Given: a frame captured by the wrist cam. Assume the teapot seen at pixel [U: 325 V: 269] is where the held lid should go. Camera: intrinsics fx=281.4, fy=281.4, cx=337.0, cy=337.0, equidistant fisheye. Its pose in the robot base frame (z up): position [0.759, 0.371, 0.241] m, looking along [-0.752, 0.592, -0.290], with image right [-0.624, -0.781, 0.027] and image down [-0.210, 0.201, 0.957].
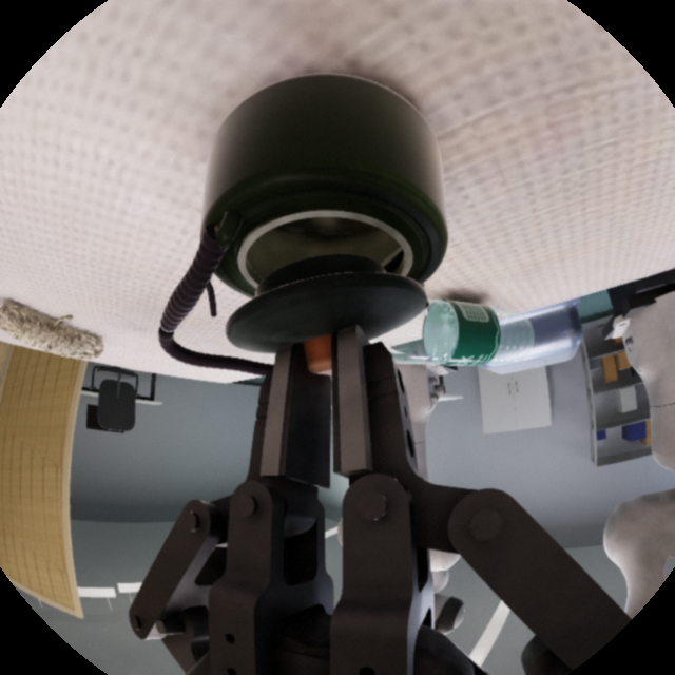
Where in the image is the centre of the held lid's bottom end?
[321, 288]

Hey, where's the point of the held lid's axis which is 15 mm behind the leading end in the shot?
[329, 333]

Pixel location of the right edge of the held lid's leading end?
[384, 279]

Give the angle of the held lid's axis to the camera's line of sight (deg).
66.3°

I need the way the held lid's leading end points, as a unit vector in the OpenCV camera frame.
[-0.19, -0.95, 0.23]

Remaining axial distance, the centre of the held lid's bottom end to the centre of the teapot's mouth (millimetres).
8.4 mm

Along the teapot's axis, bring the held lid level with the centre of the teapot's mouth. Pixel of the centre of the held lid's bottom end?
[321, 266]

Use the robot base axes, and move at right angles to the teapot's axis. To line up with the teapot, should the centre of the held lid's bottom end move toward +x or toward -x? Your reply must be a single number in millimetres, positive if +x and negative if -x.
-2.8

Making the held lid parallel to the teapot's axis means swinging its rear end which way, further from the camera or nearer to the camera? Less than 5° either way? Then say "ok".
ok

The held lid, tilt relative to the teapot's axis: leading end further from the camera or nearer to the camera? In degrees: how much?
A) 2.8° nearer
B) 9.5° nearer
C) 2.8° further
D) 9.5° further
A

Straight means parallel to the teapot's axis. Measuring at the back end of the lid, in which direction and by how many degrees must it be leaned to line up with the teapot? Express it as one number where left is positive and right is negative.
+9.4°

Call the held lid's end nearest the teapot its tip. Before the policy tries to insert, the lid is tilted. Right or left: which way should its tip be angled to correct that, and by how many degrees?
Right, 9.4 degrees

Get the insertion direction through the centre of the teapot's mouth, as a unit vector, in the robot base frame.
[0.00, 0.00, -1.00]

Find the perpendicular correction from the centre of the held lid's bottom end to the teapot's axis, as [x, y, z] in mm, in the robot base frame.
[-2.8, 0.5, 0.0]

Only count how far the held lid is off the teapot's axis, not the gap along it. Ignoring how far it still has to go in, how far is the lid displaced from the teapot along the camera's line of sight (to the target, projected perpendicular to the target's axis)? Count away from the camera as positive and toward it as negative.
-2.4 mm

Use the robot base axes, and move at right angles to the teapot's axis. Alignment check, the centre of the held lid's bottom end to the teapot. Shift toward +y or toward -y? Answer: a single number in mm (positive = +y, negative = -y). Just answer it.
0.5
